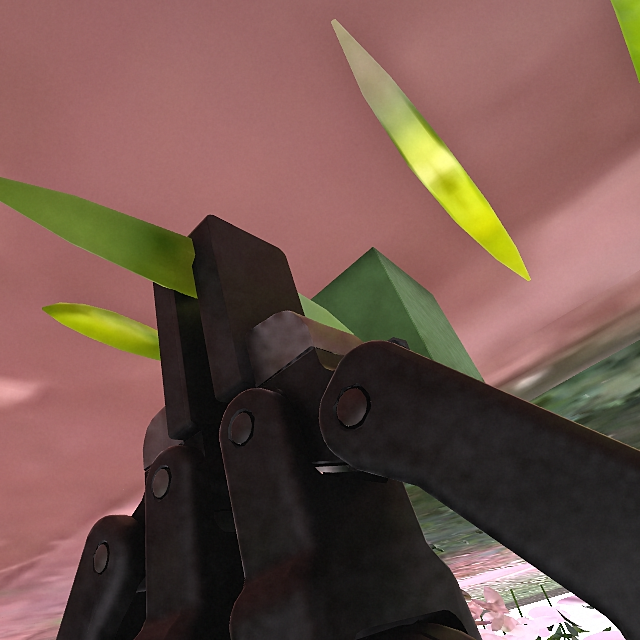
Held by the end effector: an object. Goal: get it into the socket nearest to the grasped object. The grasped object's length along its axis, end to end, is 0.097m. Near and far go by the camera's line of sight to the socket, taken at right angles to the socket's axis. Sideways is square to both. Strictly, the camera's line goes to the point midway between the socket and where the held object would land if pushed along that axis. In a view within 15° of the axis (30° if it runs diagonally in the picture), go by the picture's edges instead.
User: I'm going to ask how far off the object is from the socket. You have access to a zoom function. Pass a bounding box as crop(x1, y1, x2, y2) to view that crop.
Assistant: crop(280, 260, 430, 410)
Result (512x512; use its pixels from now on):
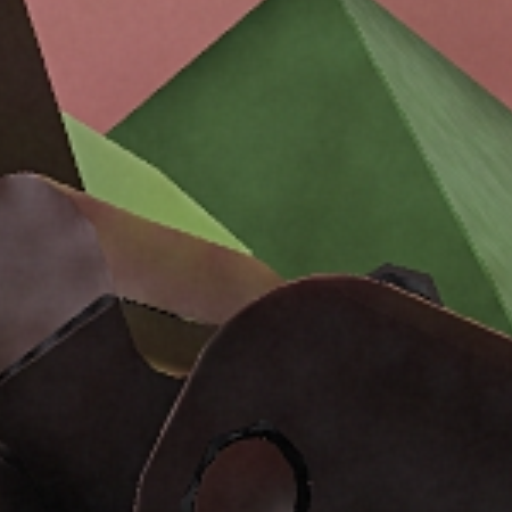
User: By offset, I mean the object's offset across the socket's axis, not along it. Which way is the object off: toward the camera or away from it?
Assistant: Away from the camera, 1.7 mm.
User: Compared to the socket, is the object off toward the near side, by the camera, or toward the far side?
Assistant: Toward the far side, 1.7 mm.
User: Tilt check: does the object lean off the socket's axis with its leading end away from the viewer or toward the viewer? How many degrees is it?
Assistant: away, 5 deg
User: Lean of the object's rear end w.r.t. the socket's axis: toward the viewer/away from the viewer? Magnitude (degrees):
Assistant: toward, 5 deg
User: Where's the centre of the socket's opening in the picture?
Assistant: (382, 331)
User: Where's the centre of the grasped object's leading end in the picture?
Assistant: (249, 258)
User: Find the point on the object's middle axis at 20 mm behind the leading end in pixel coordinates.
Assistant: (97, 196)
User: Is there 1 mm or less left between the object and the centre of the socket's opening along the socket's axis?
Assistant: no
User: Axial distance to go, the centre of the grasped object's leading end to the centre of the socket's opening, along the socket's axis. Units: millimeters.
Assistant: 18.5 mm
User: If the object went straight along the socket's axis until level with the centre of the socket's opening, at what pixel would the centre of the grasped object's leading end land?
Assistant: (369, 324)
